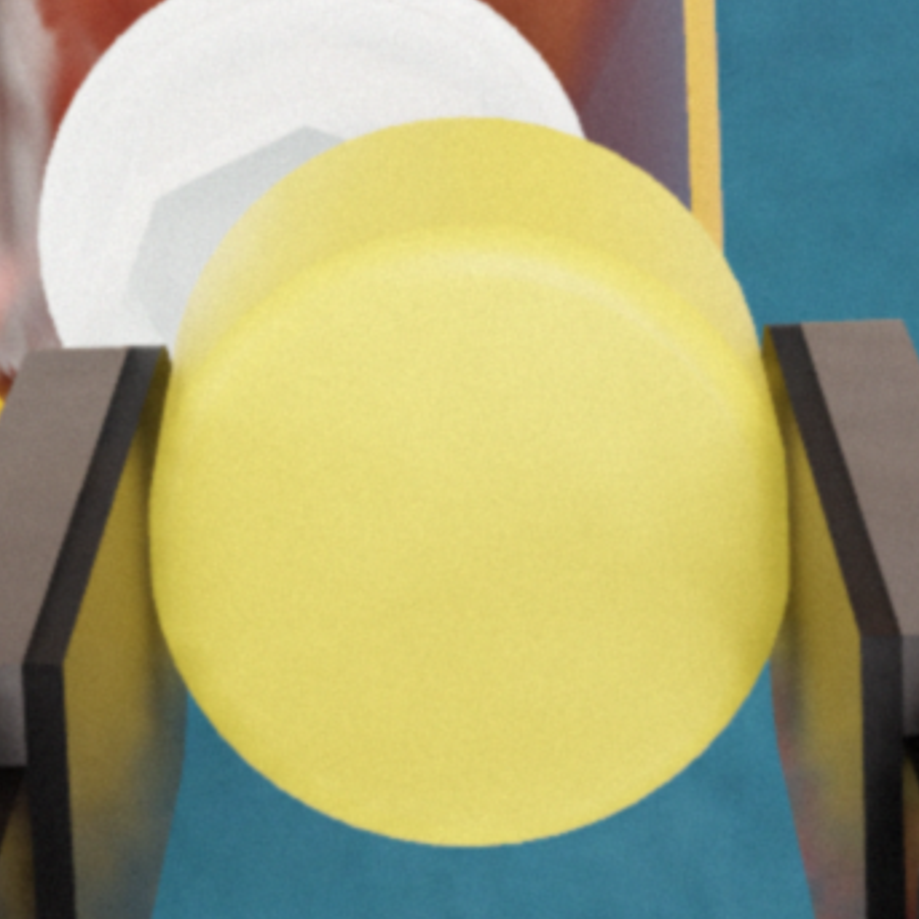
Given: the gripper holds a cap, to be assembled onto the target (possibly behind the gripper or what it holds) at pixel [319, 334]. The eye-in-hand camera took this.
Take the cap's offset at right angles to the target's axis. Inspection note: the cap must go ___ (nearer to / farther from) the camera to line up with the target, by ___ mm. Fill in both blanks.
Nearer to, 2.9 mm

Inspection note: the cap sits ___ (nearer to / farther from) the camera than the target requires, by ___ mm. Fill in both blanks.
Farther from, 2.9 mm
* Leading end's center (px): [466, 402]
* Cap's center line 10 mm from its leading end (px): [469, 484]
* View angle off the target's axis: 20°
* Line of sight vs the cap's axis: 23°
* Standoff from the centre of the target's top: 3.4 mm
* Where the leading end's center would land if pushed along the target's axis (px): [463, 379]
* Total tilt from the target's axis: 2°
